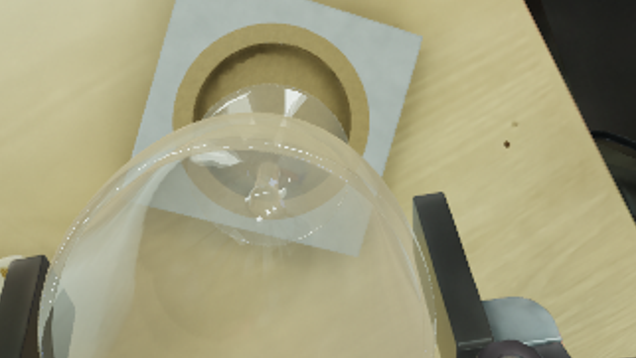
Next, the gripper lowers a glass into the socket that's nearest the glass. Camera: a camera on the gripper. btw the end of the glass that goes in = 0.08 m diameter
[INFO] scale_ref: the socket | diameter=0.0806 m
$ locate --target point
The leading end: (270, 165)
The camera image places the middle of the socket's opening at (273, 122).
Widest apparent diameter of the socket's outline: 160 px
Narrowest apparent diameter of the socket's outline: 157 px
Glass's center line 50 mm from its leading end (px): (266, 184)
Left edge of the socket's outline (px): (192, 124)
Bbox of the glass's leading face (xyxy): [188, 83, 351, 245]
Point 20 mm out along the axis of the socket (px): (278, 126)
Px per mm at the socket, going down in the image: 2.0
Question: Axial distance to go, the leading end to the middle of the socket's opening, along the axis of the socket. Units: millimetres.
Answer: Can't tell exactly from nearly end-on: roughly 0 to 31 mm. A look from the side would settle it.
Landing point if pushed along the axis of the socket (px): (267, 161)
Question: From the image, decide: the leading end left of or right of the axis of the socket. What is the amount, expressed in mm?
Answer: Left, 3.3 mm
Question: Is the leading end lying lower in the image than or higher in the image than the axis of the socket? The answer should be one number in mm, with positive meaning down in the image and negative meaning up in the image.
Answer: +19.7
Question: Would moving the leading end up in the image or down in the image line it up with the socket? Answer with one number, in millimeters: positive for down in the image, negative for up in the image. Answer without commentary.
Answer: -19.7
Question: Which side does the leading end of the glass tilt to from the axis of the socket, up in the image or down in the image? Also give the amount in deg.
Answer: 0°
